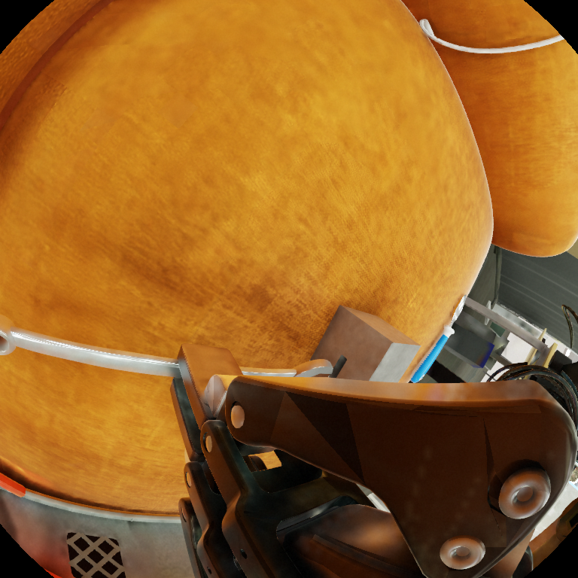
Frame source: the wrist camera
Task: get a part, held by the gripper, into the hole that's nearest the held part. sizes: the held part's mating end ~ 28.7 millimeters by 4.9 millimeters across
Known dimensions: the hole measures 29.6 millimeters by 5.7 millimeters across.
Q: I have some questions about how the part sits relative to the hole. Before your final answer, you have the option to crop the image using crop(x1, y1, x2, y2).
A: crop(210, 260, 400, 450)
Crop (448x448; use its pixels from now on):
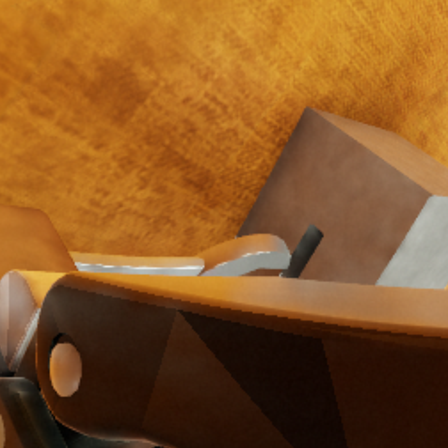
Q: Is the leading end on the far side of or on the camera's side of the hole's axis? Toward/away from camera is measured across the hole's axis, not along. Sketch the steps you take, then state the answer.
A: Leading end at (268, 273), hole at (291, 272)
Gap along the axis ≈ 13.9 mm
Pushed straight in, it lands at (302, 271)
Its miss has a component of 11.6 px towards the camera
Scale that way ≈ 2.91 px/mm
Offset = 11.6 / 2.91 = 4.0 mm
=> Camera's side
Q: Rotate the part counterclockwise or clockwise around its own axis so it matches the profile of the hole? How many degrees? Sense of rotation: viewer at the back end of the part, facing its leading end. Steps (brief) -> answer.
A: Across its leading end, its midline runs from (264, 265) to (272, 281)
Matched to the hole, that would run from (262, 267) to (274, 279)
So it's rolled about 22° clockwise
=> Counterclockwise, 22°
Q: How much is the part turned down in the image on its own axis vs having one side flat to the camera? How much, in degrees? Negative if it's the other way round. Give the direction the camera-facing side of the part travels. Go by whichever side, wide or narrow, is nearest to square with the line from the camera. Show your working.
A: Across its leading end, its midline runs from (264, 265) to (272, 281)
Square to the camera, that would run from (268, 263) to (268, 282)
So it's rolled about 29° up in the image
=> -29
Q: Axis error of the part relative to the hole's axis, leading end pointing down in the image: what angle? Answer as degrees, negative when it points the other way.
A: 1
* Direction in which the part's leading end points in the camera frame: [0.75, 0.23, 0.62]
